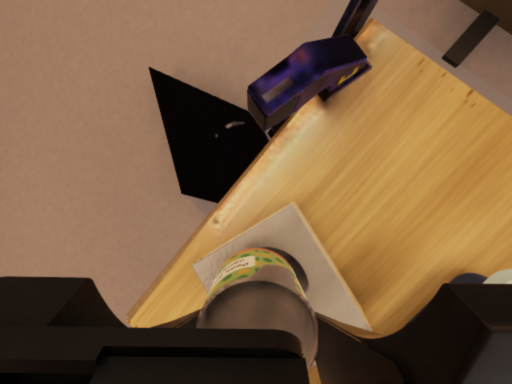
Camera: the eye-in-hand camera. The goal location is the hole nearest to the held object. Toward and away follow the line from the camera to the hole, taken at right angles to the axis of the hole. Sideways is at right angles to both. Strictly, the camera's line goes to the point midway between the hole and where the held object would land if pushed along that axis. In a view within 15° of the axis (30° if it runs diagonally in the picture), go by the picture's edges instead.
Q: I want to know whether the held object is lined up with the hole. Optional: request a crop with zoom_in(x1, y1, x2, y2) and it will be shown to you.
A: zoom_in(200, 160, 380, 340)
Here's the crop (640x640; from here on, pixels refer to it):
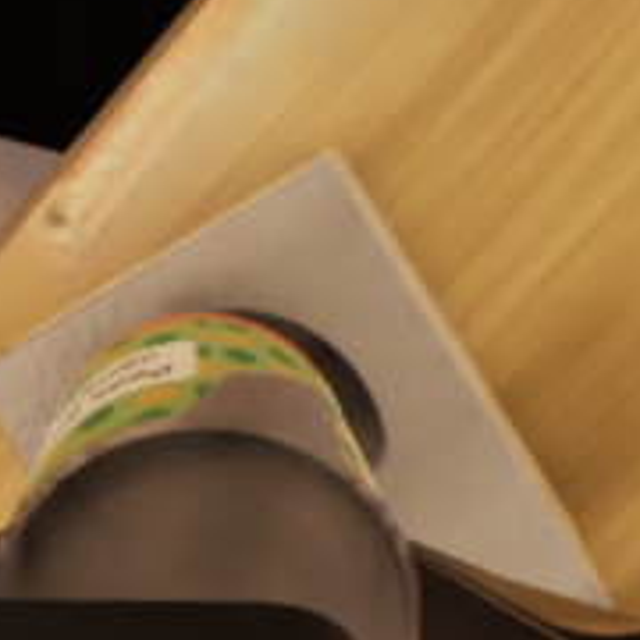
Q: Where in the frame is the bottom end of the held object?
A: [198, 458]
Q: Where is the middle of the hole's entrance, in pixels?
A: [240, 454]
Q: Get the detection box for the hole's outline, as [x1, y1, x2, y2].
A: [100, 309, 388, 598]
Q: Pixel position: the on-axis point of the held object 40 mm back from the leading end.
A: [201, 570]
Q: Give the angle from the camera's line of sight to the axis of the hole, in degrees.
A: 23°
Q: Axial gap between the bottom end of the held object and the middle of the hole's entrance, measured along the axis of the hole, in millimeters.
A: 15.7 mm
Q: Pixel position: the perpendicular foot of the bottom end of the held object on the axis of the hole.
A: [229, 483]
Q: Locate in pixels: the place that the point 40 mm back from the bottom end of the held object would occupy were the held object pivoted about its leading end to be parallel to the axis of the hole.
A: [152, 554]
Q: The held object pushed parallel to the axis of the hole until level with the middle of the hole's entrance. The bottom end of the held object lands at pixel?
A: [212, 431]
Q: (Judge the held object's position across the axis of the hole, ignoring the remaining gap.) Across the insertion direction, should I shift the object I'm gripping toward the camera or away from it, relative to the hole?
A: I should shift it away from the camera.
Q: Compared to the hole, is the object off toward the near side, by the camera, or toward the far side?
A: Toward the near side, 1.9 mm.
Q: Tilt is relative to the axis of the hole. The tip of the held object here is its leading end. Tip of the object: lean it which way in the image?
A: Right
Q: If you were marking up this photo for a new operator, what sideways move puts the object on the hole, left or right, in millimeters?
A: Right, 7.5 mm
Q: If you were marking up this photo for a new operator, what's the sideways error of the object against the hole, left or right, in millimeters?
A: Left, 7.5 mm
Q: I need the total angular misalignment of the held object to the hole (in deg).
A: 12°
